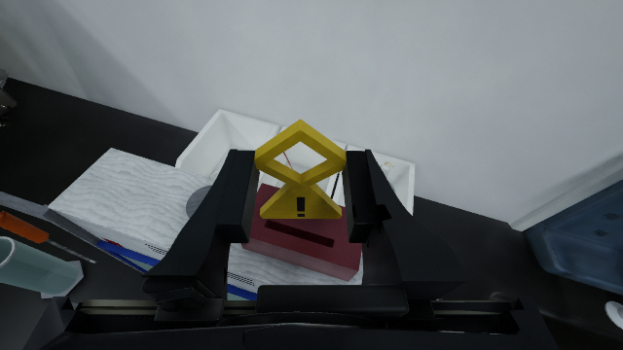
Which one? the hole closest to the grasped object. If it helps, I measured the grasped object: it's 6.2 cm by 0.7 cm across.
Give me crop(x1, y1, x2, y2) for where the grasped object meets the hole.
crop(200, 40, 430, 270)
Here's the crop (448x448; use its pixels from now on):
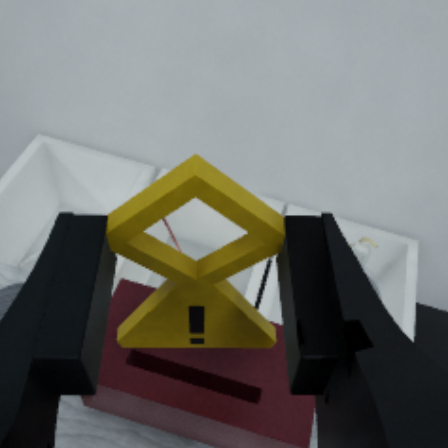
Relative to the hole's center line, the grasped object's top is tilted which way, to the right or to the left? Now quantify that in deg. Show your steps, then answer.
Leading end at (197, 340)
50 mm back along its center line: (196, 275)
If it were straight, that would be at (206, 269)
The difference has a component of 9.0 px to the left
At about 3.16 px/mm, that's 9.0 / 3.16 = 2.8 mm
Its top leans asin(2.8 / 50) = 3° that way, so its leading end points to the right
So: 3° left
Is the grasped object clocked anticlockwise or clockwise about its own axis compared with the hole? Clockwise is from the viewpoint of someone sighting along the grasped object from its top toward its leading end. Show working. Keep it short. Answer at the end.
Across its leading end, its midline runs from (121, 340) to (272, 340)
Matched to the hole, that would run from (126, 320) to (270, 360)
So it's rolled about 16° anticlockwise
So: anticlockwise
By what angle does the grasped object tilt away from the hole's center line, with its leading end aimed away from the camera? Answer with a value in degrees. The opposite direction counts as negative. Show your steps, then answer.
Leading end at (197, 340)
50 mm back along its center line: (196, 275)
If it were straight, that would be at (206, 269)
The difference has a component of 6.6 px nearer to the camera
At about 2.6 px/mm, that's 6.6 / 2.6 = 2.5 mm
Its top leans asin(2.5 / 50) = 3° that way, so its leading end points further from the camera
So: +3
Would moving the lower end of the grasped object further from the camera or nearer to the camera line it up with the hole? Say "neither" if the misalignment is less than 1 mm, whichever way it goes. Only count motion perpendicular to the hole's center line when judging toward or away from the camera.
nearer
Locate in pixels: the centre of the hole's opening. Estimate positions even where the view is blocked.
(193, 376)
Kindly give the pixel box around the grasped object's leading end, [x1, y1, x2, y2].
[120, 332, 272, 348]
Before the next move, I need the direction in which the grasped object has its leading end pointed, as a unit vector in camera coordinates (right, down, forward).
[-0.03, 0.55, 0.84]
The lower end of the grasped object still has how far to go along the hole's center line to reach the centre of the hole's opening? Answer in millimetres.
30.4 mm
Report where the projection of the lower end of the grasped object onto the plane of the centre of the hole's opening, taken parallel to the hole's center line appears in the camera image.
(193, 370)
